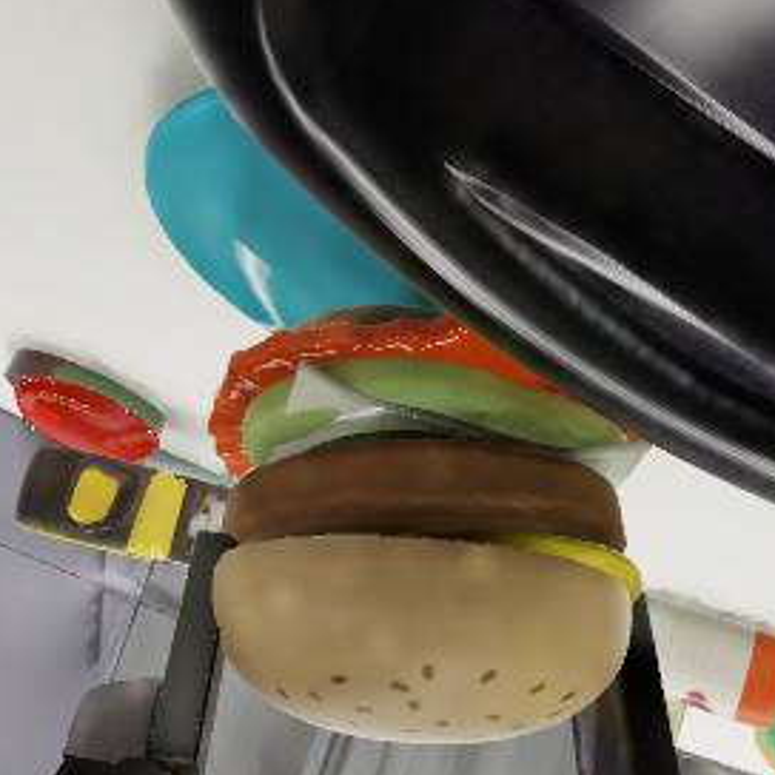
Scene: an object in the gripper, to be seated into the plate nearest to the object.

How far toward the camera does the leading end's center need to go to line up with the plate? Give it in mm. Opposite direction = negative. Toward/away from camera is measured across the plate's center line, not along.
12.9
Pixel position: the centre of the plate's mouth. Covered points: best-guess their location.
[398, 295]
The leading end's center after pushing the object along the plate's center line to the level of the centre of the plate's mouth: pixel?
[404, 330]
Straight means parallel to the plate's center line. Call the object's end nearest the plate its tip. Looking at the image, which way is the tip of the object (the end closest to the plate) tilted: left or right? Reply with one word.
left
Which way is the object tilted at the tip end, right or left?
Left
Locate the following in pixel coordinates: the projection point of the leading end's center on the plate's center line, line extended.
[382, 333]
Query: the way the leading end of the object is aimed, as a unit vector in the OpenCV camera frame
[0.07, -0.90, 0.43]
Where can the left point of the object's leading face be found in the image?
[270, 351]
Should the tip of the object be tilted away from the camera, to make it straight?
No
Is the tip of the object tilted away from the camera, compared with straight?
Yes
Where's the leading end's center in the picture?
[390, 366]
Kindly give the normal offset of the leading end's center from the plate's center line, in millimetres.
13.3 mm
